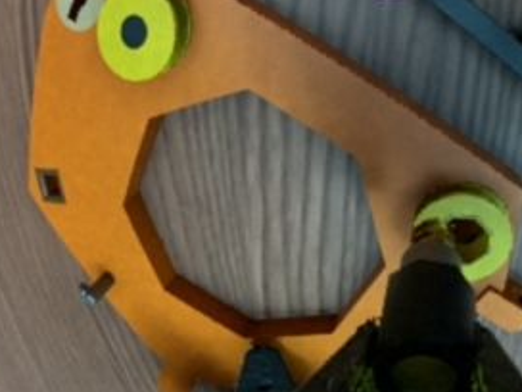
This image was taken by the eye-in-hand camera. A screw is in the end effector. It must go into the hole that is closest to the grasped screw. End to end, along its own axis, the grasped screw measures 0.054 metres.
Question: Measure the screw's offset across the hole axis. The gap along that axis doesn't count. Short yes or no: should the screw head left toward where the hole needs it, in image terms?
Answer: No

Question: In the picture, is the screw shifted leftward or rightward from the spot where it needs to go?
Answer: It's shifted leftward.

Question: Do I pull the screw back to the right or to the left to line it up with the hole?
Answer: right

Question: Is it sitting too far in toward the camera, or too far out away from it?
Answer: Too far in toward the camera

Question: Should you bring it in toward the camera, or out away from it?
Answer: Out away from it

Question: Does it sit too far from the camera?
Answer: No.
